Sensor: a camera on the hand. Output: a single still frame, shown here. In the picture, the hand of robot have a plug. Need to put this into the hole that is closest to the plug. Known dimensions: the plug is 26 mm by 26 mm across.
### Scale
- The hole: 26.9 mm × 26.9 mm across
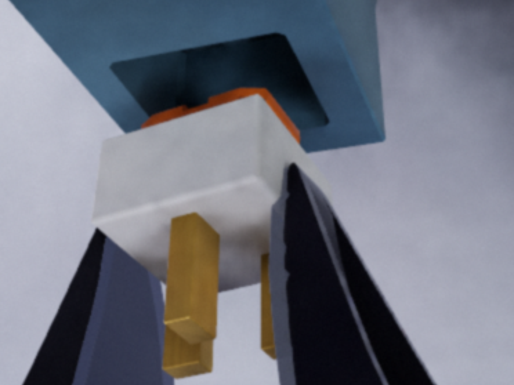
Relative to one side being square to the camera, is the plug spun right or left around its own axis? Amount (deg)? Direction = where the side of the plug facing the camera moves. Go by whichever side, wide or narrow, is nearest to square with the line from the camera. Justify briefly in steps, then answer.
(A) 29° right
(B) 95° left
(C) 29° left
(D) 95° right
Across its leading end, its midline runs from (160, 145) to (284, 108)
Square to the camera, that would run from (150, 124) to (291, 129)
So it's rolled about 29° left
So: C

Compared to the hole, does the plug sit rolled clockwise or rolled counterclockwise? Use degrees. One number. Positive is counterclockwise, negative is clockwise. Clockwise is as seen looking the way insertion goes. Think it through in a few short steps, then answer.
Across its leading end, its midline runs from (160, 145) to (284, 108)
Matched to the hole, that would run from (155, 139) to (288, 114)
So it's rolled about 8° counterclockwise
So: 8

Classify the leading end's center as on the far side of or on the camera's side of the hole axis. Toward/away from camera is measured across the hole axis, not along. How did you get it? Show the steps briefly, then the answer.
Leading end at (220, 127), hole at (224, 95)
Gap along the axis ≈ 3.5 mm
Pushed straight in, it lands at (221, 107)
Its miss has a component of 11.7 px away from the camera
Scale that way ≈ 3.41 px/mm
Offset = 11.7 / 3.41 = 3.4 mm
So: far side

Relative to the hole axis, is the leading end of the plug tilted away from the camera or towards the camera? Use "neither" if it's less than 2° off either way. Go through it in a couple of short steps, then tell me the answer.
If it were straight, the plug would be seen about 60° from end-on
It's seen about 53° from end-on
Its back end leans 60 - 53 = 7° towards the camera, so its leading end points away from the camera
So: away

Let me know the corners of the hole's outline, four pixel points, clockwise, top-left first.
(106, 63), (283, 31), (331, 125), (175, 149)

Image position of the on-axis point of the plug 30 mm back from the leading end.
(214, 308)

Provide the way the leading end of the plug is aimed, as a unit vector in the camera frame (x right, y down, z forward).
[0.01, -0.76, 0.65]

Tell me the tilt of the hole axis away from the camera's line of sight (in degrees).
58°

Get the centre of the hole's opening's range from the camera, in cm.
14.8 cm

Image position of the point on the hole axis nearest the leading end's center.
(223, 115)
